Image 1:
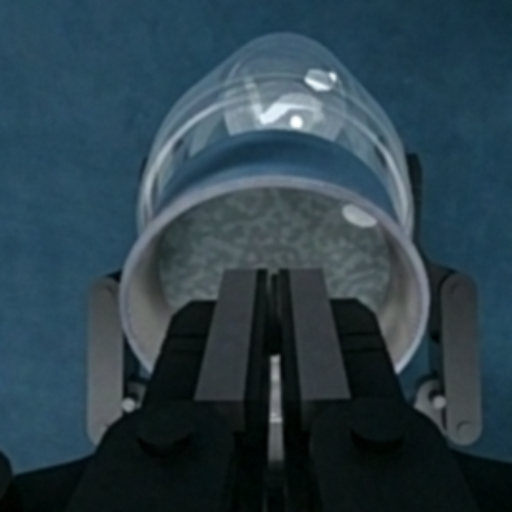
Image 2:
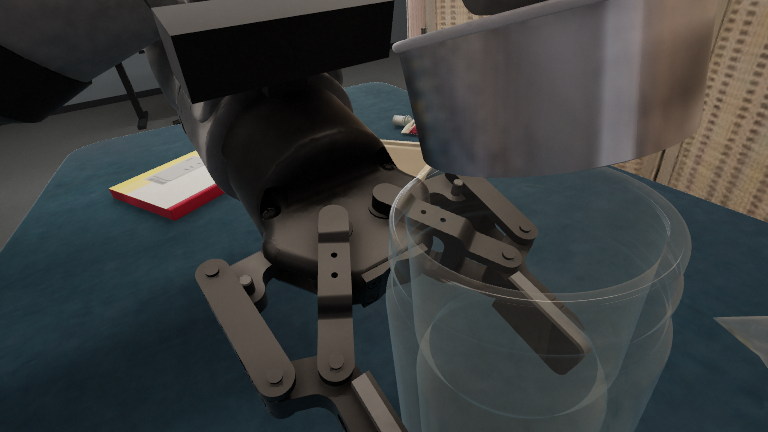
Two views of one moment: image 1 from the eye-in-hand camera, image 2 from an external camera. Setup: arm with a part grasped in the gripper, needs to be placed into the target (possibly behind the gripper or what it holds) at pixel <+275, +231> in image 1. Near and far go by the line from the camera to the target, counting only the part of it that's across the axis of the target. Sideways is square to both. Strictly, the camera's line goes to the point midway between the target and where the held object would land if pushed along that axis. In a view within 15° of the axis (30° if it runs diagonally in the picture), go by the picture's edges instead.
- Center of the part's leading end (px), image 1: [274, 249]
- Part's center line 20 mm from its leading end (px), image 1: [274, 313]
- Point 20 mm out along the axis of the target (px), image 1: [272, 266]
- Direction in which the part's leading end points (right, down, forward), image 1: [-0.01, -0.65, 0.76]
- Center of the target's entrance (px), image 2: [524, 207]
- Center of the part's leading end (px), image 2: [543, 133]
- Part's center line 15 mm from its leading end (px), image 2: [537, 51]
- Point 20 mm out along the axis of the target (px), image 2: [533, 121]
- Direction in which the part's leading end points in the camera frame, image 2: [0.23, 0.90, 0.38]
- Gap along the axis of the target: 18 mm
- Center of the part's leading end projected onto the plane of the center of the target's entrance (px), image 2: [533, 213]
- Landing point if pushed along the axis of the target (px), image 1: [276, 218]

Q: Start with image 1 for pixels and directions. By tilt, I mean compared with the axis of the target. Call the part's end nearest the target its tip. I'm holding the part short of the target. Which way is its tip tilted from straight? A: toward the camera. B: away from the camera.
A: A

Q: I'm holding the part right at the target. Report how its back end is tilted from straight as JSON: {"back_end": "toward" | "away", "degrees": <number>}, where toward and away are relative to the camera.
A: {"back_end": "away", "degrees": 11.1}

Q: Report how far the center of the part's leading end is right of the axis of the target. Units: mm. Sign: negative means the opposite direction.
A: 0

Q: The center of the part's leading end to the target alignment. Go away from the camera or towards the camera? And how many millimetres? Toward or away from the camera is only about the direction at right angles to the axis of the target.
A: 3 mm away

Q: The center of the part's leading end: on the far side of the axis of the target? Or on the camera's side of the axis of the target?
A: Camera's side

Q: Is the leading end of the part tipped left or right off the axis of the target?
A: Left

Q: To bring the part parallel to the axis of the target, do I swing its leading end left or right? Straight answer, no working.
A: Right

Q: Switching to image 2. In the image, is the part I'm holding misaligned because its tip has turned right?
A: Yes

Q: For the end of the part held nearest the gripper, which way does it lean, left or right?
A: left
